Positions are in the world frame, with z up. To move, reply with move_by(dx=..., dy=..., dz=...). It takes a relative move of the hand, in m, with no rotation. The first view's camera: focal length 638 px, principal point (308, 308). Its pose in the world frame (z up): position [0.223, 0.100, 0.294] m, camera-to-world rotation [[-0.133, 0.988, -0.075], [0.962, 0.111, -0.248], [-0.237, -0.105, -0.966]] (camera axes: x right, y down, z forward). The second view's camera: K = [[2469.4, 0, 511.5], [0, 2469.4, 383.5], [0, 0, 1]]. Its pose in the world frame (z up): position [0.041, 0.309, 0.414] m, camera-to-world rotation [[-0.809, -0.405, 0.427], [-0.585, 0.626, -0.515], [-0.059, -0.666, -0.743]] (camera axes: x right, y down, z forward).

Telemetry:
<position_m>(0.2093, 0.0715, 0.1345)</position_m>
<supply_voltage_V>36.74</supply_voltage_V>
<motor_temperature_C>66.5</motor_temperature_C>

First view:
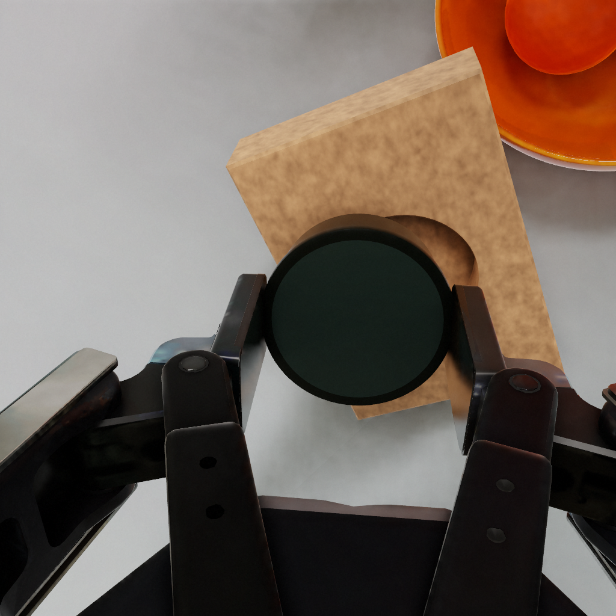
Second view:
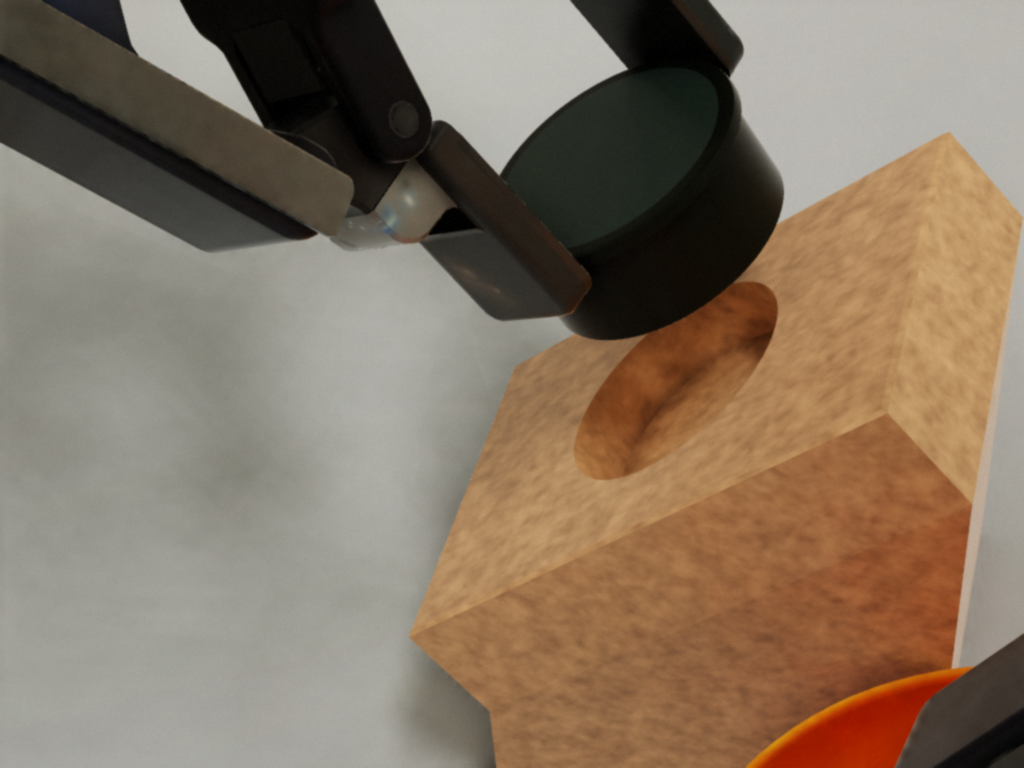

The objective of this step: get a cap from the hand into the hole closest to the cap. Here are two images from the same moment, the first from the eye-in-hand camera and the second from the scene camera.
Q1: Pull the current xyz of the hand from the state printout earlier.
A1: (0.2093, 0.0715, 0.1345)

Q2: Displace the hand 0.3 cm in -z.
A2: move_by(dx=0.0000, dy=0.0000, dz=-0.0030)
